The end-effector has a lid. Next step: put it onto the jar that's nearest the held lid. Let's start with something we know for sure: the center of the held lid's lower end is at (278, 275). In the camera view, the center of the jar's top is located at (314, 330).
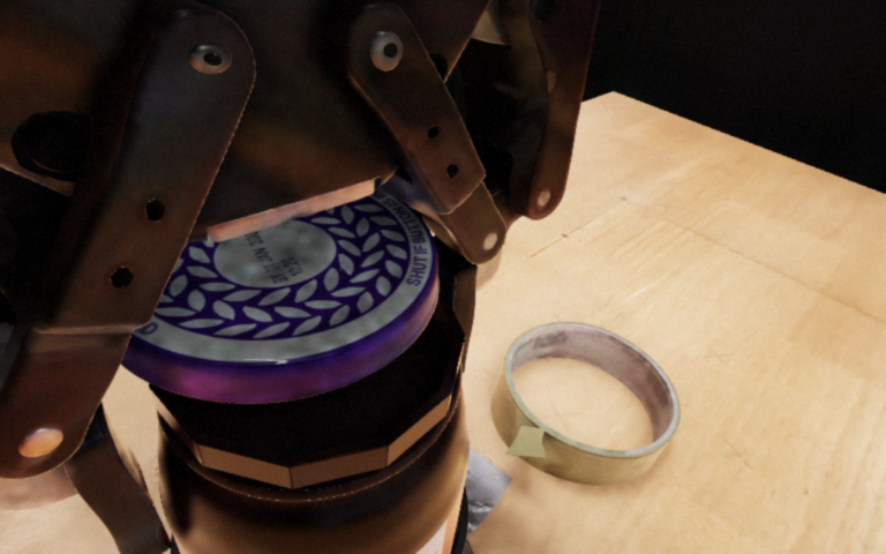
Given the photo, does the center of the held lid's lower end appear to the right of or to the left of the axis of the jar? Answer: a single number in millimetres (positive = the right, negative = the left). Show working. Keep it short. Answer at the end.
Leading end at (278, 275), jar at (314, 330)
Gap along the axis ≈ 4.6 mm
Pushed straight on, it lands at (280, 291)
Its miss has a component of 30.2 px to the left
Scale that way ≈ 5.01 px/mm
Offset = 30.2 / 5.01 = 6.0 mm
So: -6.0
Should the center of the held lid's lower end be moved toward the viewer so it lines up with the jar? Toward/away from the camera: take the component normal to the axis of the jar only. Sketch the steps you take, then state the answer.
Leading end at (278, 275), jar at (314, 330)
Gap along the axis ≈ 4.6 mm
Pushed straight on, it lands at (280, 291)
Its miss has a component of 41.3 px away from the viewer
Scale that way ≈ 3.25 px/mm
Offset = 41.3 / 3.25 = 12.7 mm
So: yes
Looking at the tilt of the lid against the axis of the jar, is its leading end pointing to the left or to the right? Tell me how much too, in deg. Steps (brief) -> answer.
Leading end at (278, 275)
10 mm back along its center line: (274, 235)
If it were straight, that would be at (274, 235)
The difference has a component of 0.4 px to the right
At about 5.29 px/mm, that's 0.4 / 5.29 = 0.1 mm
Its upper end leans asin(0.1 / 10) = 1° that way, so its leading end points to the left
So: left, 1 degree
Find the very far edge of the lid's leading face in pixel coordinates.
(274, 193)
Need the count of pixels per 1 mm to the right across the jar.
5.1
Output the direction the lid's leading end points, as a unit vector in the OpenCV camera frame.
[-0.11, 0.78, 0.62]
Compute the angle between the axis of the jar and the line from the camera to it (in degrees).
45 degrees
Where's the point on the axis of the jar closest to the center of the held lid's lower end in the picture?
(313, 313)
